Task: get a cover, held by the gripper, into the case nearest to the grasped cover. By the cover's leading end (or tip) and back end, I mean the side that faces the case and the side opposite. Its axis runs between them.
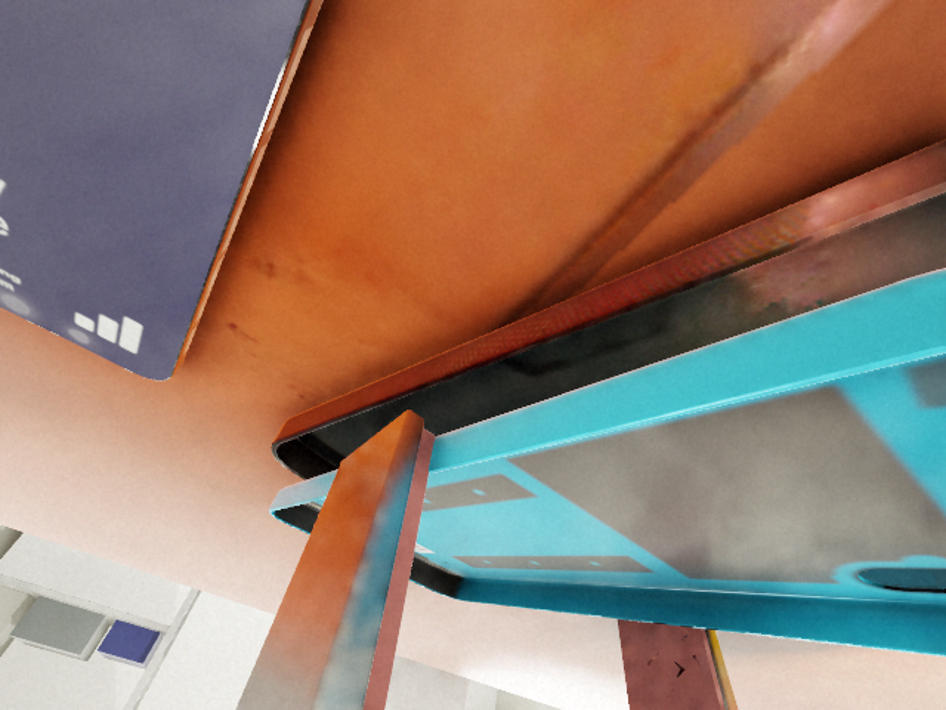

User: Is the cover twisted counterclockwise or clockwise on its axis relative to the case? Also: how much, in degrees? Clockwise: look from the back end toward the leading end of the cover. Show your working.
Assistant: Across its leading end, its midline runs from (410, 439) to (650, 585)
Matched to the case, that would run from (435, 434) to (624, 583)
So it's rolled about 11° counterclockwise
Final answer: Counterclockwise, 11 degrees
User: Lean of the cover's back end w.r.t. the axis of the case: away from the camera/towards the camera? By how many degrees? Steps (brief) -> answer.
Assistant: If it were straight, the cover would be seen about 65° from end-on
It's seen about 72° from end-on
Its back end leans 72 - 65 = 7° away from the camera, so its leading end points towards the camera
Final answer: Away, 7 degrees
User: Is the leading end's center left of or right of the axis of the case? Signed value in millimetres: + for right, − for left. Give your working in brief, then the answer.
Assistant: Leading end at (547, 522), case at (587, 467)
Gap along the axis ≈ 14.9 mm
Pushed straight in, it lands at (552, 463)
Its miss has a component of 35.1 px left
Scale that way ≈ 4.29 px/mm
Offset = 35.1 / 4.29 = 8.2 mm
Final answer: -8.2
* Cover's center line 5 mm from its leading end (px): (543, 545)
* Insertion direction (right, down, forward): [0.19, -0.71, 0.68]
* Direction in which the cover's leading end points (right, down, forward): [0.28, -0.78, 0.57]
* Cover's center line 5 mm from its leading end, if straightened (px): (545, 545)
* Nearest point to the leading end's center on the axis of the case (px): (586, 527)
